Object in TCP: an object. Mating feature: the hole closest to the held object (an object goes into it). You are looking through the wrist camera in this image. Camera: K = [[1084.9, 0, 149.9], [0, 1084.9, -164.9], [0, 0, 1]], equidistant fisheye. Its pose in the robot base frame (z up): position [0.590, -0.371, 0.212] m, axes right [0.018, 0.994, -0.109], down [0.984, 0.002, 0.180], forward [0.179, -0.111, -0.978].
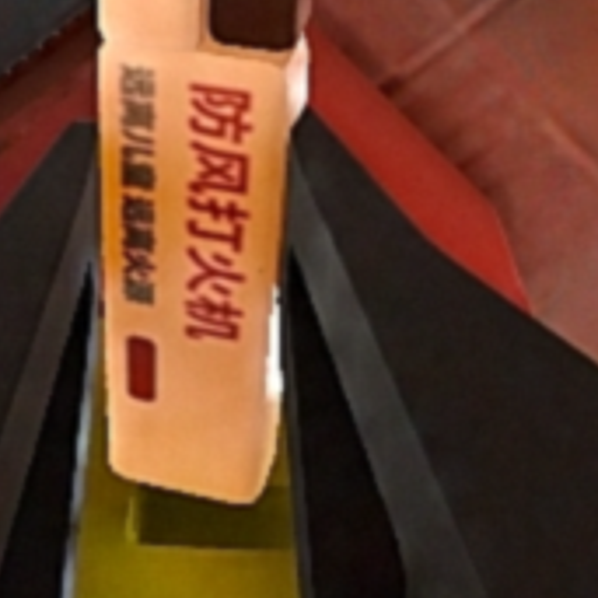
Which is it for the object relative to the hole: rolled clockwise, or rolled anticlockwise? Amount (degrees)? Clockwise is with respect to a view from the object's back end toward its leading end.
Clockwise, 12 degrees
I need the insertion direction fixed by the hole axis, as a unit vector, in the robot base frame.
[1.00, 0.00, 0.00]
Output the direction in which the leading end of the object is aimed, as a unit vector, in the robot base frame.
[1.00, -0.03, -0.09]
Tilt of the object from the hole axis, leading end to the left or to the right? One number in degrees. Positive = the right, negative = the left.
-1
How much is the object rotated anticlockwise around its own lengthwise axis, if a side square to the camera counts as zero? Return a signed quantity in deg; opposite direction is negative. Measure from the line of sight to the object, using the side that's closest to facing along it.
-15
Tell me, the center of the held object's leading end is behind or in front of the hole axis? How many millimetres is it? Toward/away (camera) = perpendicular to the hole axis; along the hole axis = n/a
Behind, 0.2 mm
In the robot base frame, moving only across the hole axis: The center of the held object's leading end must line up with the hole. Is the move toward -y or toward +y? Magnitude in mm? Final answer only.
+y, 3.0 mm
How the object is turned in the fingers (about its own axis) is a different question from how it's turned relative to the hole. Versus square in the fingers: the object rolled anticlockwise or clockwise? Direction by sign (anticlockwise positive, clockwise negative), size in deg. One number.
-17
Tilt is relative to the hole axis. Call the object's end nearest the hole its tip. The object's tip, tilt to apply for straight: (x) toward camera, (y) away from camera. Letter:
x
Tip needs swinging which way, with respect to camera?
Toward the camera.
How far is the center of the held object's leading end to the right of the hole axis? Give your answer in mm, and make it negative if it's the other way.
-3.0
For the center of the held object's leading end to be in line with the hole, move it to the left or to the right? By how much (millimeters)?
Right, 3.0 mm
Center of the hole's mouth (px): (214, 515)
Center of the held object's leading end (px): (191, 469)
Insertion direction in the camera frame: [0.02, 0.98, 0.18]
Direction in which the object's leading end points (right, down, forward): [0.00, 0.96, 0.27]
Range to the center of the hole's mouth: 15.1 cm
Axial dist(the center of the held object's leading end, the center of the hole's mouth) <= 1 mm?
No
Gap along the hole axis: 8.6 mm
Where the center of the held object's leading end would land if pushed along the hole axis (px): (191, 514)
